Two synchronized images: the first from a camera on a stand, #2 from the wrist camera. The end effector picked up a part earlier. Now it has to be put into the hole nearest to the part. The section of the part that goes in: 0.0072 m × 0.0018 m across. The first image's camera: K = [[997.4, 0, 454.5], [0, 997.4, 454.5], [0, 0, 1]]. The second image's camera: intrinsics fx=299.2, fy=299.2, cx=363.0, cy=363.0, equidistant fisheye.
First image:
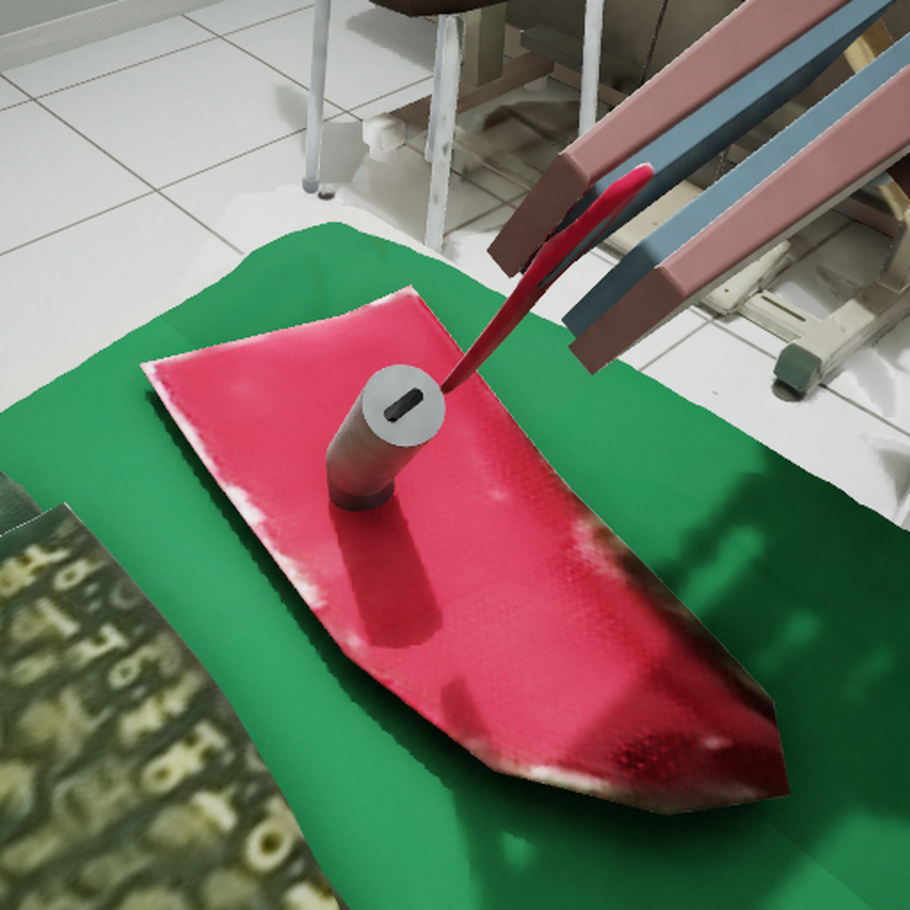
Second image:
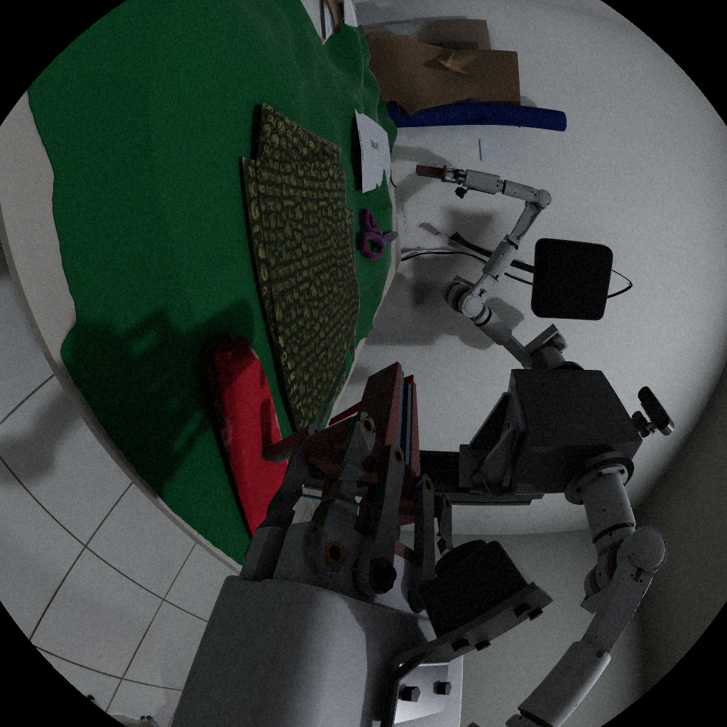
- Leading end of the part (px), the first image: [452, 383]
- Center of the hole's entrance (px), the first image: [404, 405]
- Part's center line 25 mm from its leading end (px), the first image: [501, 327]
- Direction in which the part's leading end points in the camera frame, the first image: [-0.26, 0.23, 0.94]
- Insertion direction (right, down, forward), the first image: [-0.26, 0.24, 0.94]
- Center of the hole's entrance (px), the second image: [315, 433]
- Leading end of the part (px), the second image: [329, 422]
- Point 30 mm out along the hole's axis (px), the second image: [350, 414]
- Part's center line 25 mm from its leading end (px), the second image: [360, 405]
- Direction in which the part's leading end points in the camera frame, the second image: [-0.79, 0.50, 0.34]
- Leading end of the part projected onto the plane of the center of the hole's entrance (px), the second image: [311, 432]
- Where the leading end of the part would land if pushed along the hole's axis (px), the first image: [428, 412]
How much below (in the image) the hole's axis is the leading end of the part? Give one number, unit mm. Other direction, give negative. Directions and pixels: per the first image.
1.0
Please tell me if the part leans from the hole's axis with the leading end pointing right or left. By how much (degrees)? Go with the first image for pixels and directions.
0°
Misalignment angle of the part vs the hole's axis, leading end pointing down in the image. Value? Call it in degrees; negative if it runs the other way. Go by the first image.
0
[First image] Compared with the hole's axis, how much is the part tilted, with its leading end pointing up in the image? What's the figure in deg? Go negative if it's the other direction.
0
